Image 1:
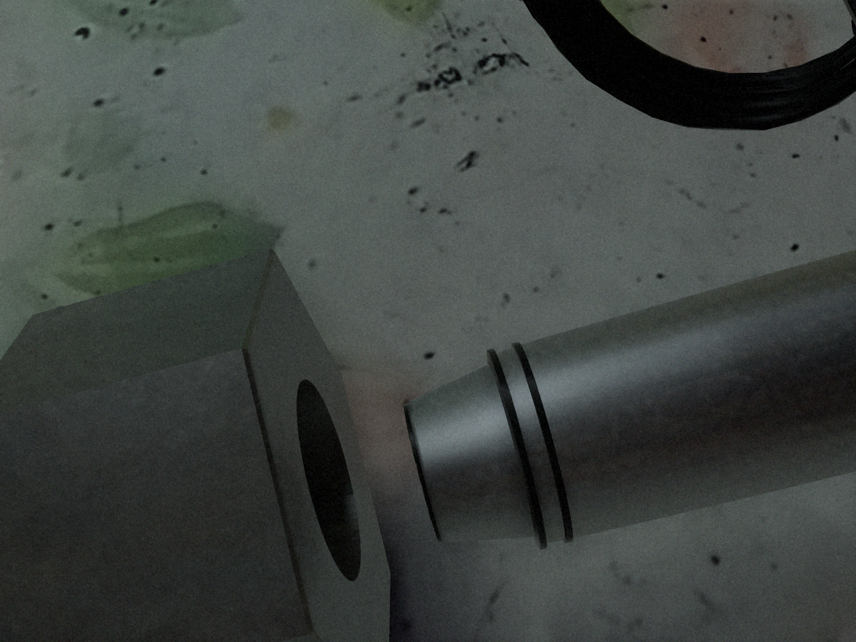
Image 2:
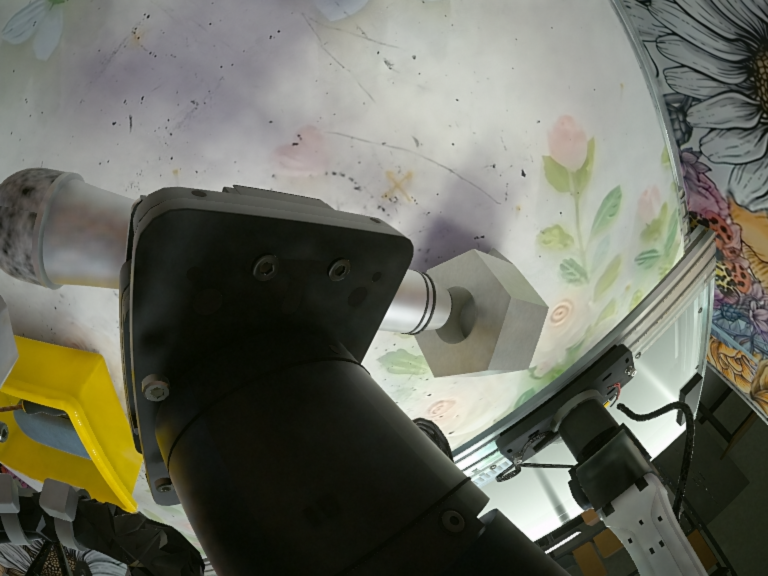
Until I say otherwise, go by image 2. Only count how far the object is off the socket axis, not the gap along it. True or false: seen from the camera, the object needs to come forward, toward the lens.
False
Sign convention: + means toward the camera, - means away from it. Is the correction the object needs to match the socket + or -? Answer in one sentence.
The correction is -.
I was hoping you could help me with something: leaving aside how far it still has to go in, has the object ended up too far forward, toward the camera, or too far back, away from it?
forward
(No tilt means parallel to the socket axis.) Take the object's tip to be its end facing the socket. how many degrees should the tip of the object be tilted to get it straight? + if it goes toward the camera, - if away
-6°
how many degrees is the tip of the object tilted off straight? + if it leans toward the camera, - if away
+6°
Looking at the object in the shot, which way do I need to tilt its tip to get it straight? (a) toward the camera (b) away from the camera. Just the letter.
b
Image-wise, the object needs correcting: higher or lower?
Lower
